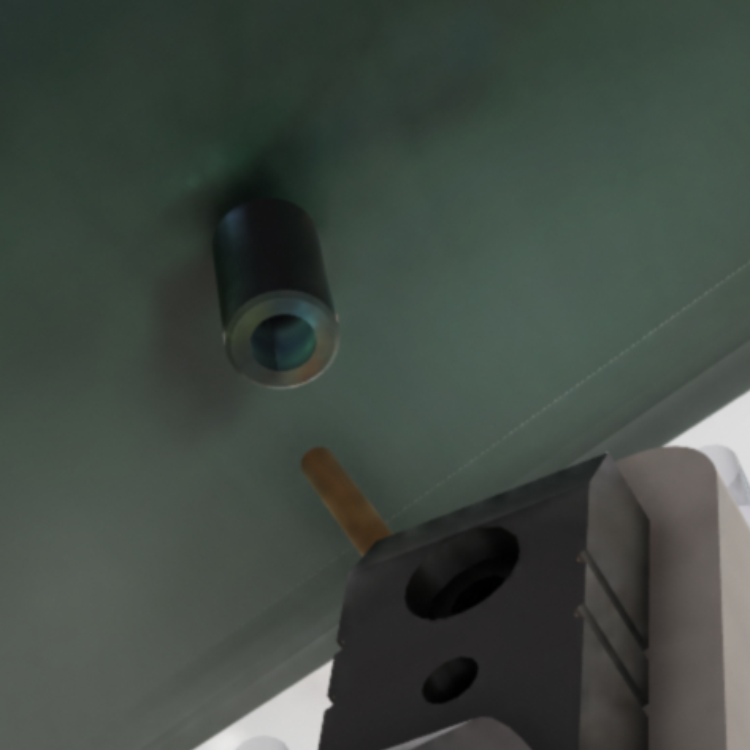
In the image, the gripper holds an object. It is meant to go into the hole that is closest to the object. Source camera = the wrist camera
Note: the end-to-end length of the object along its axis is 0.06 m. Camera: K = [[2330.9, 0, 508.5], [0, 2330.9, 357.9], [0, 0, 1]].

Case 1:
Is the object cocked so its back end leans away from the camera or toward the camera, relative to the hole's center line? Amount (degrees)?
toward, 8 degrees
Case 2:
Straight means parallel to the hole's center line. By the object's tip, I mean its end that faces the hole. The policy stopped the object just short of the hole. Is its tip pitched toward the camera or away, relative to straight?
Its tip is pitched away from the camera.
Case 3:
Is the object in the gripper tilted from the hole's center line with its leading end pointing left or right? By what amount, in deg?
left, 12 degrees
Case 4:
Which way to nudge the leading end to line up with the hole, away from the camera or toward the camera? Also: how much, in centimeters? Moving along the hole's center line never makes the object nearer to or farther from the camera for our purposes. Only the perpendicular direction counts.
toward, 0.74 cm
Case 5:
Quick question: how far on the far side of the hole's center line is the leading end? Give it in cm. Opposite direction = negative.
0.74
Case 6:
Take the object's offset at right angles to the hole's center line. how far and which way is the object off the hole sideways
0.8 mm right
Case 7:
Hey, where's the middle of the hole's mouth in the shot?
(283, 342)
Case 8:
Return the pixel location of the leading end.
(316, 462)
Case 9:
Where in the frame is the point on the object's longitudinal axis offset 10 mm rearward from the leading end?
(360, 521)
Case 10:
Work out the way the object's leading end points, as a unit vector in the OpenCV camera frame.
[-0.36, -0.35, 0.86]
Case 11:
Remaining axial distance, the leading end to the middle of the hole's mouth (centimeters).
0.42 cm
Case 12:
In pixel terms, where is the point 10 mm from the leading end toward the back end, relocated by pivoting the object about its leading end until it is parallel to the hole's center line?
(332, 547)
